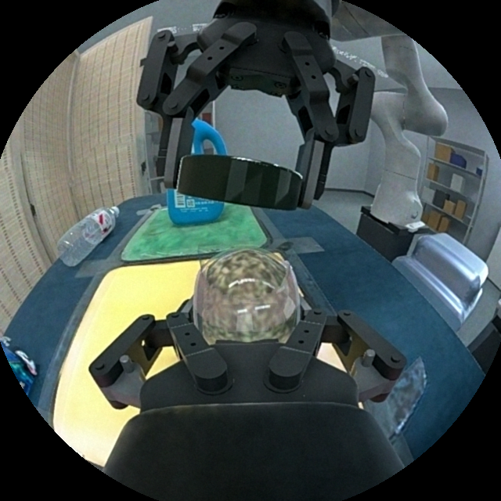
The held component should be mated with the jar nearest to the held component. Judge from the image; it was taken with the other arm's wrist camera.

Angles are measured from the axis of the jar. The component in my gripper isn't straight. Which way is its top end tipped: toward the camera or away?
Away from the camera.
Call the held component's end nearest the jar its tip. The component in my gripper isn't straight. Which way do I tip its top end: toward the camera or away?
Toward the camera.
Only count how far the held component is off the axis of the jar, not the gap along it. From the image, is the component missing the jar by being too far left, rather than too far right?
Yes
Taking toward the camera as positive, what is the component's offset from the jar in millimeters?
2.3 mm
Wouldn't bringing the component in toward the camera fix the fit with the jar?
No
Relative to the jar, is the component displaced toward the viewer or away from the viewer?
Toward the viewer
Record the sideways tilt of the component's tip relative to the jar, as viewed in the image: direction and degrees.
Left, 10°
